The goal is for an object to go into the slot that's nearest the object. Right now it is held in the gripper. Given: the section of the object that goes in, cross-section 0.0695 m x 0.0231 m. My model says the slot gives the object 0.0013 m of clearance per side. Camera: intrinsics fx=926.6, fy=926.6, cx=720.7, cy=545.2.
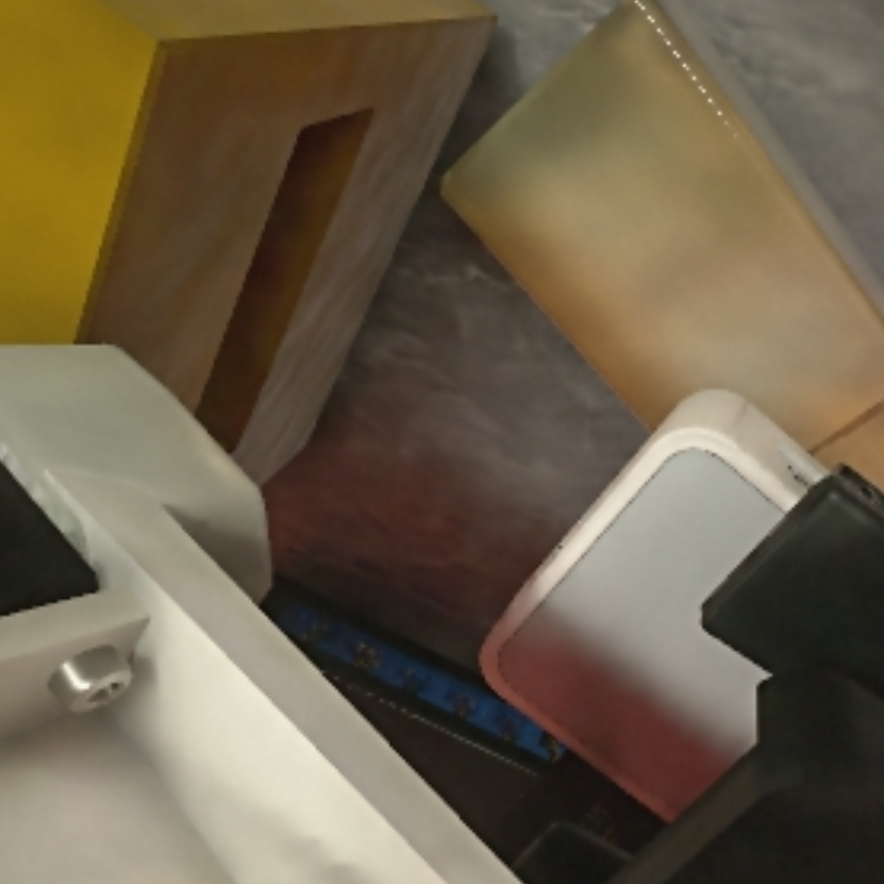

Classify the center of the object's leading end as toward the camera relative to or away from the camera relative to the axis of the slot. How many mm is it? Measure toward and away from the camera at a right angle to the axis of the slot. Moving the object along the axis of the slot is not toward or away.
Away, 4.2 mm
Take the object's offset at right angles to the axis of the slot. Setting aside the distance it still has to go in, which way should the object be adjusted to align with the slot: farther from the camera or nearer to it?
Nearer
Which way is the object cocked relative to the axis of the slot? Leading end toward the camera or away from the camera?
Away
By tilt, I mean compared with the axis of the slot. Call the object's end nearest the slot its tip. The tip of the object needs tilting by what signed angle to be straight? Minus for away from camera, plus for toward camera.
+2.3°
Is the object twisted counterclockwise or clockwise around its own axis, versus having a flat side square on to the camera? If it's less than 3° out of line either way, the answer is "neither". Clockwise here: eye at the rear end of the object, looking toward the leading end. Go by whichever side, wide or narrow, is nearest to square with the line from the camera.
Counterclockwise
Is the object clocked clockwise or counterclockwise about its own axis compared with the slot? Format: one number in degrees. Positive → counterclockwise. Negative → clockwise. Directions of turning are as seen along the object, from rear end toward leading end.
-1.5
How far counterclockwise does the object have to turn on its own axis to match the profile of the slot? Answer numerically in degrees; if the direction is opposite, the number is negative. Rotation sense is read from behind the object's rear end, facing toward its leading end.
1.5
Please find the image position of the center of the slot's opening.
(263,316)
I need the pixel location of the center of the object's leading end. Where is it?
(581,521)
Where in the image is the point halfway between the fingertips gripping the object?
(735,632)
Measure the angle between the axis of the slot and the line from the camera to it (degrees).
74.2°
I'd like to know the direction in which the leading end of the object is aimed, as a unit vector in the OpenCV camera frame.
[-0.76, -0.62, -0.18]
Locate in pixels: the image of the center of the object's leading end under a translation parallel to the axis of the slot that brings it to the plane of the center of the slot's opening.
(262,333)
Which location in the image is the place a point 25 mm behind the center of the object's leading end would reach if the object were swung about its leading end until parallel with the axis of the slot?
(697,589)
